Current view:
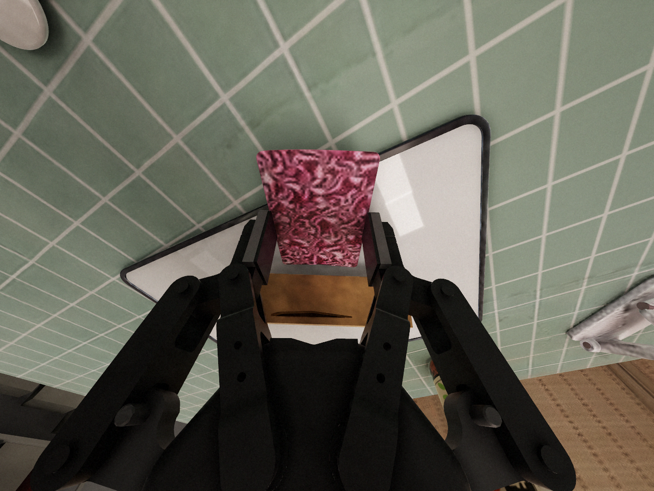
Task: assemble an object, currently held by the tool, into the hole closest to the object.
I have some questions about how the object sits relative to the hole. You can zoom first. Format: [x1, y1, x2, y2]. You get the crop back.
[160, 110, 440, 390]
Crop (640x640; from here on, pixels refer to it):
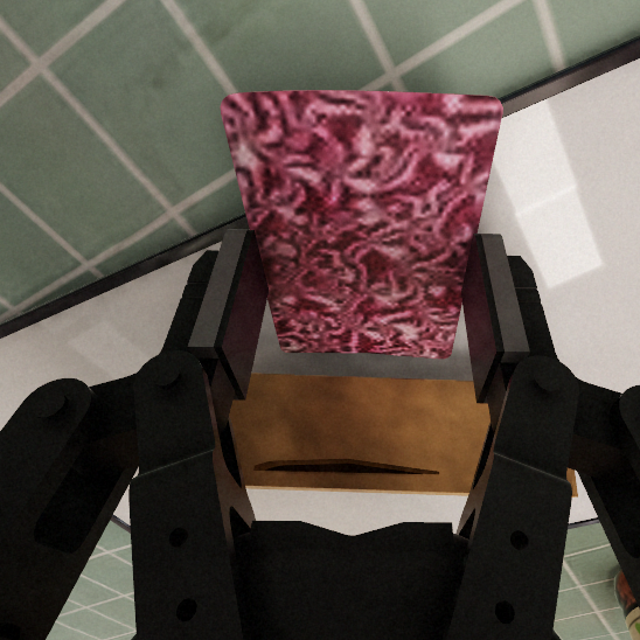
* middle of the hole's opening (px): (347, 465)
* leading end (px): (366, 354)
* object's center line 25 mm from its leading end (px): (365, 303)
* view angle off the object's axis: 36 deg
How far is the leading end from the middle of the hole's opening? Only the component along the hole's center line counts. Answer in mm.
Can't tell exactly when looking along the axis: about 0 to 14 mm. A side view would settle it.
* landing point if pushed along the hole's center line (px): (366, 360)
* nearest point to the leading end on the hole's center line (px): (346, 463)
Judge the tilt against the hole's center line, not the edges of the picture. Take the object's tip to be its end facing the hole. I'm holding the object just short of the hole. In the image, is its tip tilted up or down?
Down
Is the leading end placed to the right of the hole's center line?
yes
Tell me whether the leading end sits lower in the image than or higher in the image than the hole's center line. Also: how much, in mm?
higher, 35 mm
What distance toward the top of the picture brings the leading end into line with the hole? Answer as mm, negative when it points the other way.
-35
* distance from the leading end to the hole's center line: 35 mm
